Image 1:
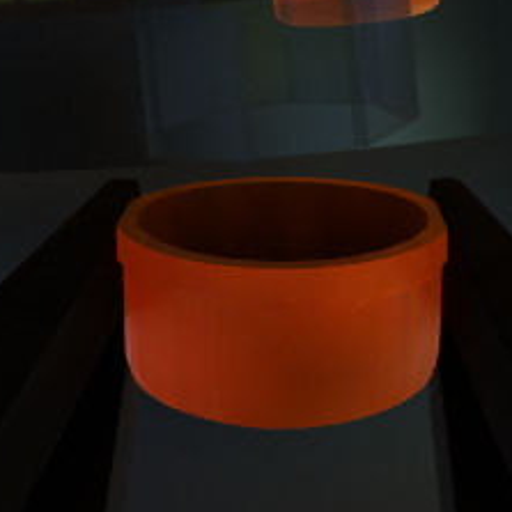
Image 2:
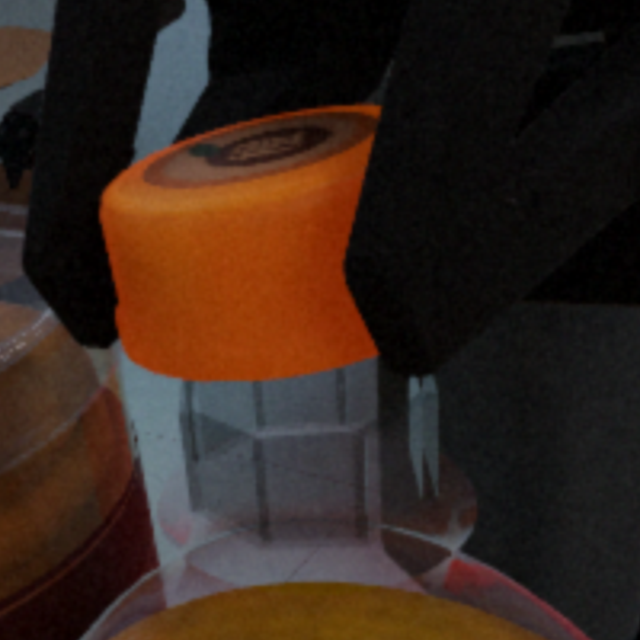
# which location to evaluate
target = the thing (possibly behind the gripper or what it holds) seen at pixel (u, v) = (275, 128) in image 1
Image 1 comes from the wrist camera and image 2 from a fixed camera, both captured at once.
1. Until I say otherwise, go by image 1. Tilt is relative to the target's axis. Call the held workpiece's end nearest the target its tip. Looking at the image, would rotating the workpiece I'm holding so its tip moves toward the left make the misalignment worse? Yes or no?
No
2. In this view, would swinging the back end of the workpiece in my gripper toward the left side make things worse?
Yes
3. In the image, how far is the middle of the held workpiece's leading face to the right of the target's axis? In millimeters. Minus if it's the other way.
-0.1
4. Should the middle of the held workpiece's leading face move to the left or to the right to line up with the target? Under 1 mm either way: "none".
none
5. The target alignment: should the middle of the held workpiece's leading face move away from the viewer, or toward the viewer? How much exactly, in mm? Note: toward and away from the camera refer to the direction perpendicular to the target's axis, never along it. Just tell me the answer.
Toward, 2.5 mm
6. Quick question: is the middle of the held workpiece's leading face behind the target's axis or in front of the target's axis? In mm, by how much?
Behind, 2.5 mm
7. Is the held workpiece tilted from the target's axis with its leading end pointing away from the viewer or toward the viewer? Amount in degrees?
Away, 0.7°
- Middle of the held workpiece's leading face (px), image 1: (282, 216)
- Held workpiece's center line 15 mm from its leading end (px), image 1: (281, 358)
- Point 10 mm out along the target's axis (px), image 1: (285, 230)
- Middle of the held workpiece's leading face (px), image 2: (280, 309)
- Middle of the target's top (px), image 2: (300, 379)
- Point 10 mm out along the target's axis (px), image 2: (294, 293)
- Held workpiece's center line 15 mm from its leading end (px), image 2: (257, 163)
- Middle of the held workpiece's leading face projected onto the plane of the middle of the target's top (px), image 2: (286, 390)
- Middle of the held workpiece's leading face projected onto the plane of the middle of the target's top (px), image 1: (273, 122)
